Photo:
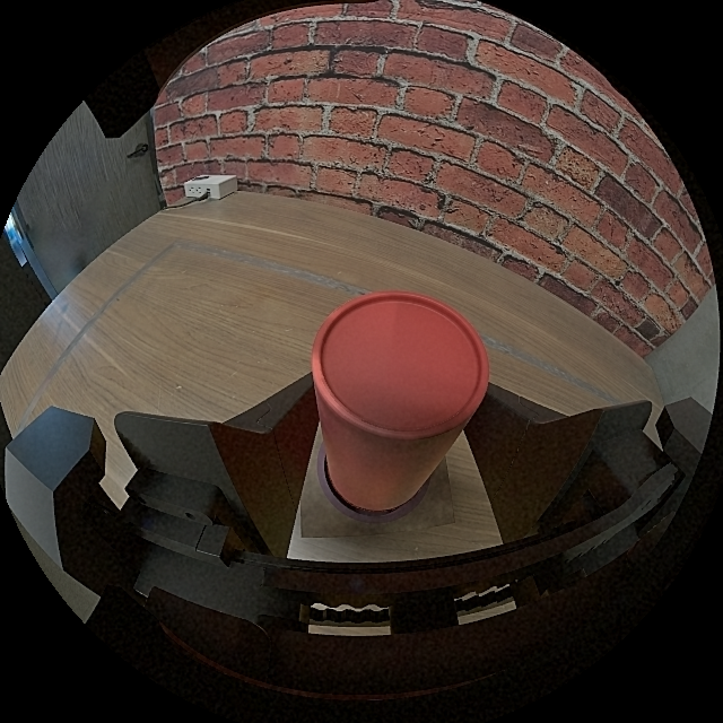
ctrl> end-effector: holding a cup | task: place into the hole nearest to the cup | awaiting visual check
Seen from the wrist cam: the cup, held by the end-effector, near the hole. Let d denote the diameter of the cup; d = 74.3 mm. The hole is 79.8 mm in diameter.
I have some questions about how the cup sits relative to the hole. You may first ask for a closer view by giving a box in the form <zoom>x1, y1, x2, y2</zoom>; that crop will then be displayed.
<zoom>180, 250, 550, 620</zoom>
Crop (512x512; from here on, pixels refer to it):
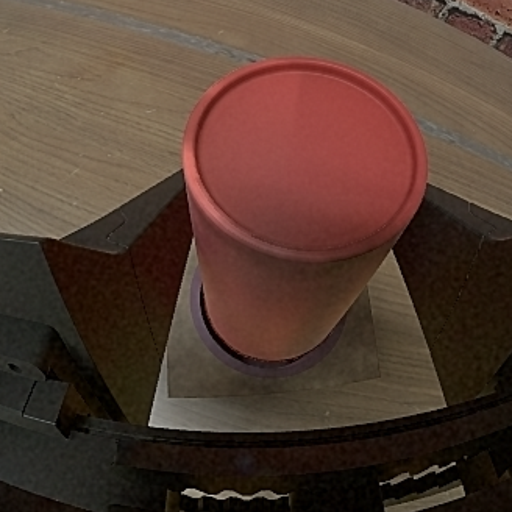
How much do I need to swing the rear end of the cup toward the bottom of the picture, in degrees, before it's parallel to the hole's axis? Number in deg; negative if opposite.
0
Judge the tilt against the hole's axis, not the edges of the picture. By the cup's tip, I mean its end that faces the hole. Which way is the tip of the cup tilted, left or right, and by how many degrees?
Right, 9 degrees
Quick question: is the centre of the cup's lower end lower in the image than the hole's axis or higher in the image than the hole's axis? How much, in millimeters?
0.6 mm higher
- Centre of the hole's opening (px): (272, 298)
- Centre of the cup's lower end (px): (273, 294)
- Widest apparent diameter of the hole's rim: 141 px
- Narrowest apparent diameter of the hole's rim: 134 px
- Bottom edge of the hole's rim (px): (273, 368)
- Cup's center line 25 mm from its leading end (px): (276, 282)
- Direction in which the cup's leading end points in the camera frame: [0.00, 0.57, 0.82]
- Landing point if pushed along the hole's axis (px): (270, 297)
